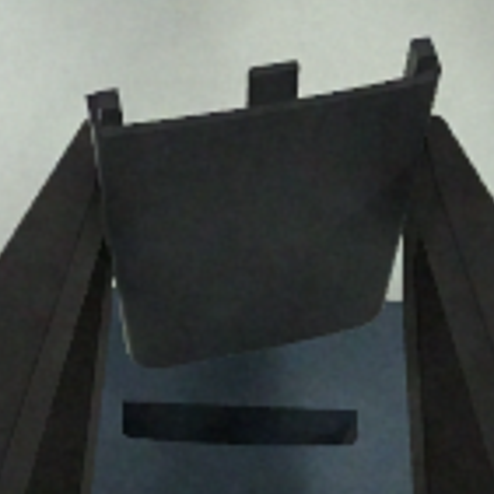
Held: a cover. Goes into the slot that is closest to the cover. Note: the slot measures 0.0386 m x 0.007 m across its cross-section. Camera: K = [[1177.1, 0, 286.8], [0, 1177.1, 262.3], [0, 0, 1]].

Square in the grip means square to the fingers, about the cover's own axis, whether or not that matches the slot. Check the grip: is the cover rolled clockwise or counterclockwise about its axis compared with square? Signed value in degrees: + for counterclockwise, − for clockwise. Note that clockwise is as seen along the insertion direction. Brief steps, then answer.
Across its leading end, its midline runs from (137, 360) to (371, 312)
Square in the fingers, that would run from (135, 332) to (375, 338)
So it's rolled about 14° counterclockwise
Final answer: +14
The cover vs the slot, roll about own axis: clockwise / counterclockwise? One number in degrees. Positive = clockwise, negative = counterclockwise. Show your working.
Across its leading end, its midline runs from (137, 360) to (371, 312)
Matched to the slot, that would run from (135, 334) to (375, 336)
So it's rolled about 13° counterclockwise
Final answer: -13
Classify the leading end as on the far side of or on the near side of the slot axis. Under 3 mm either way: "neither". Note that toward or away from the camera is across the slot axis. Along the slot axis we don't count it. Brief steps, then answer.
Leading end at (256, 335), slot at (241, 425)
Gap along the axis ≈ 23.4 mm
Pushed straight in, it lands at (241, 402)
Its miss has a component of 22.0 px to the far side
Scale that way ≈ 5.6 px/mm
Offset = 22.0 / 5.6 = 3.9 mm
Final answer: Far side
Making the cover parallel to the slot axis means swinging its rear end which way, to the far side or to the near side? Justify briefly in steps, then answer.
If it were straight, the cover would be seen about 29° from end-on
It's seen about 27° from end-on
Its rear end leans 29 - 27 = 2° to the near side, so its leading end points to the far side
Final answer: Far side
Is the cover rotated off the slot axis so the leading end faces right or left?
Right
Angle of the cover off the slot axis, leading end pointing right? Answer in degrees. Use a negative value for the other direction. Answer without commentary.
+4
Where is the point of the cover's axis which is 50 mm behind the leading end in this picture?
(266, 131)
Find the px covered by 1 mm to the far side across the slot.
5.7
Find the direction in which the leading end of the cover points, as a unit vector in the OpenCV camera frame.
[-0.05, 0.51, 0.86]
